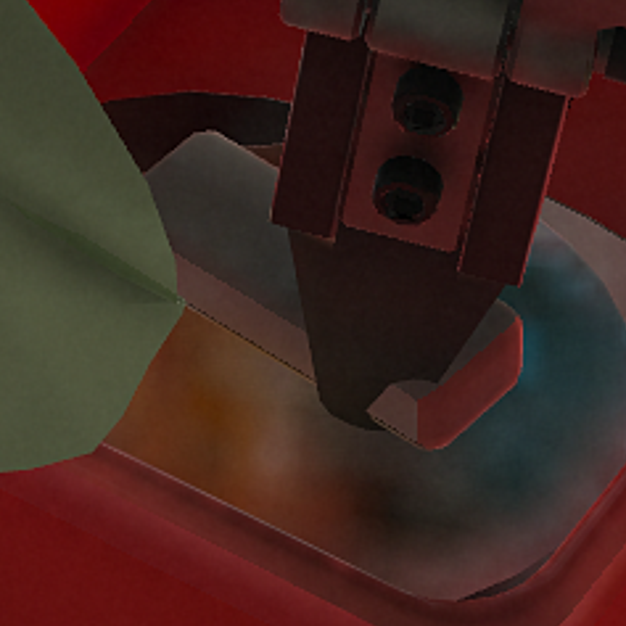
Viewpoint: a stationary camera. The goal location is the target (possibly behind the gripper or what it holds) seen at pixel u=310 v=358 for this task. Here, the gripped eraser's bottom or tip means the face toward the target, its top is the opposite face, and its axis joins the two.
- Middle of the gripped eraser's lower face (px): x=317, y=326
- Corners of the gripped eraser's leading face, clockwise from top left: x=109, y=268, x=204, y=190, x=528, y=384, x=435, y=468
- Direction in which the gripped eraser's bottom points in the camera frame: [-0.01, 0.71, 0.70]
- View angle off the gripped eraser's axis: 44°
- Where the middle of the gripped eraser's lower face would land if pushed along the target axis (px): x=315, y=356
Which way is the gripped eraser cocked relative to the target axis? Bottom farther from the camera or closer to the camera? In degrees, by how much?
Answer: Closer, 1°
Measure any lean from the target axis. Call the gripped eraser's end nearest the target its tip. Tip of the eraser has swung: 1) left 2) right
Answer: 2
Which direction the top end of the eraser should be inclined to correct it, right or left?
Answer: It should be inclined to the right.
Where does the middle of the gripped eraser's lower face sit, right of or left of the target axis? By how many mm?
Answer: Right, 0.4 mm
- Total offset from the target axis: 0.5 mm
